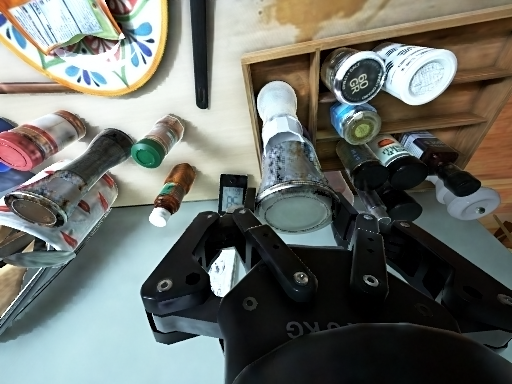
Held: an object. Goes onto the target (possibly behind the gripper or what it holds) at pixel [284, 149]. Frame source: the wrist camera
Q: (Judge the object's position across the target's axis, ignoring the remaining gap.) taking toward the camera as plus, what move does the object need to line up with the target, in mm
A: +4 mm
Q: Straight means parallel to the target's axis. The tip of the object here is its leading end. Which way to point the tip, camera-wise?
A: Away from the camera.
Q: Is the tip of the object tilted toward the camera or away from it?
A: toward
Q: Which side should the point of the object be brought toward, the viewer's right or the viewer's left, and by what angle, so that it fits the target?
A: The viewer's left, 2°
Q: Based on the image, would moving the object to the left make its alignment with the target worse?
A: No
